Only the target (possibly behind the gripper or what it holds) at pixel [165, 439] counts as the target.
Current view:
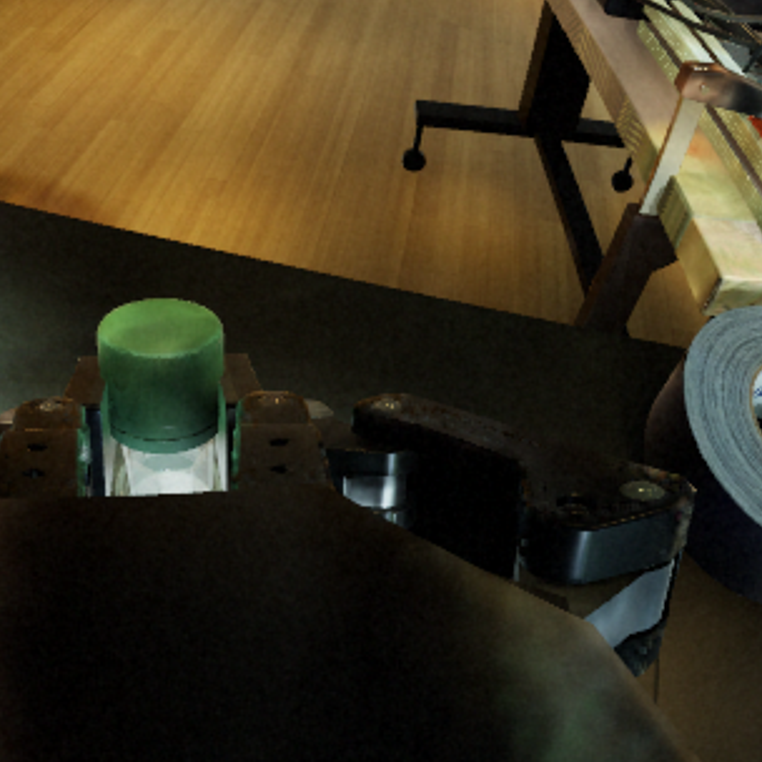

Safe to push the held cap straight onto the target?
Not yet. Tilt the held cap's back end 19° toward the viewer, pivoting on its bottom. Then push it straight on.
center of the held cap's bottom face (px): (164, 418)
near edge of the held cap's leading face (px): (166, 455)
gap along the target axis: 5.5 mm
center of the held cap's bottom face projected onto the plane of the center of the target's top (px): (165, 433)
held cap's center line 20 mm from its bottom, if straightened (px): (160, 359)
